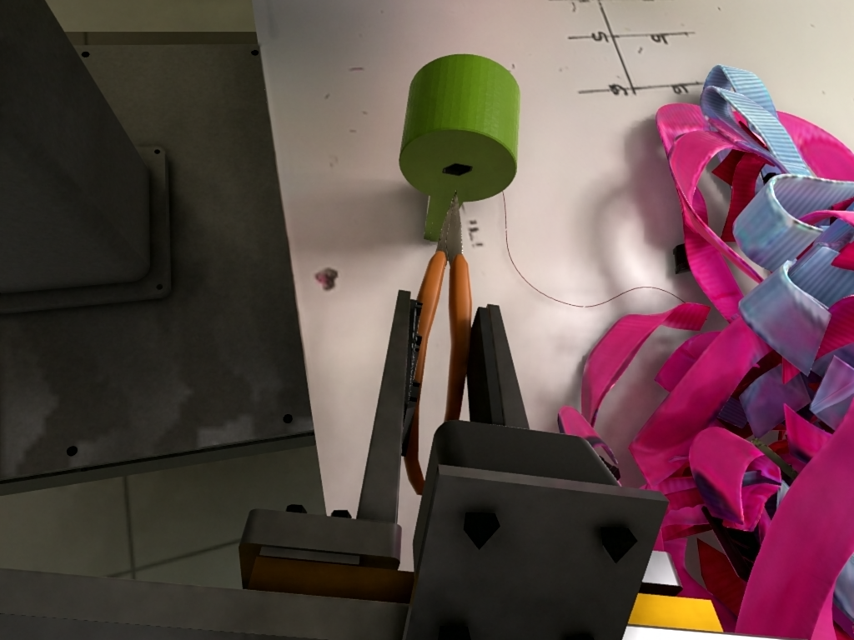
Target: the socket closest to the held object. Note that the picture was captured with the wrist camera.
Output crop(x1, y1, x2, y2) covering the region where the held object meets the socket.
crop(360, 100, 530, 270)
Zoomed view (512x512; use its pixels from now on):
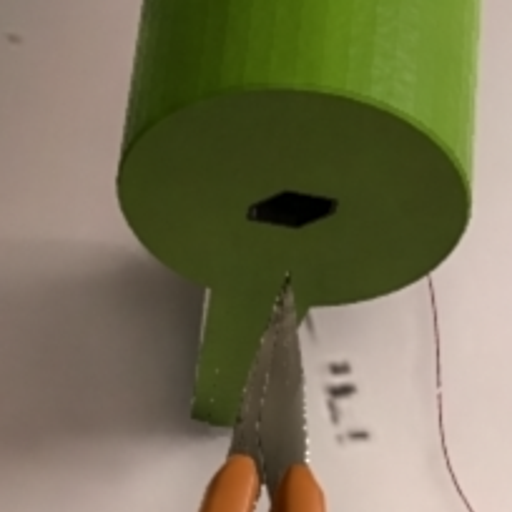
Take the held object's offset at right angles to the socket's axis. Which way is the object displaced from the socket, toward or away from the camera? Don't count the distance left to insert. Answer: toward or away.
toward
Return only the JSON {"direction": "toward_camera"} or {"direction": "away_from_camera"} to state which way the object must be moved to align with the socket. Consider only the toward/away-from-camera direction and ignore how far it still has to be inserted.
{"direction": "away_from_camera"}
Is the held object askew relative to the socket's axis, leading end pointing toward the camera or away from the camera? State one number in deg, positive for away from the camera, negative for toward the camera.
-1
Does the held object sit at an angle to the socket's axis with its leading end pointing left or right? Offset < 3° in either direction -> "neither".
neither
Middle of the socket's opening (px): (291, 209)
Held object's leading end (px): (287, 274)
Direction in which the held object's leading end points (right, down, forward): [0.11, -0.94, 0.32]
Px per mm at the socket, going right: 7.9
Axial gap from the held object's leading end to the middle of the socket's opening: 12 mm
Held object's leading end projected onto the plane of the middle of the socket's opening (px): (295, 193)
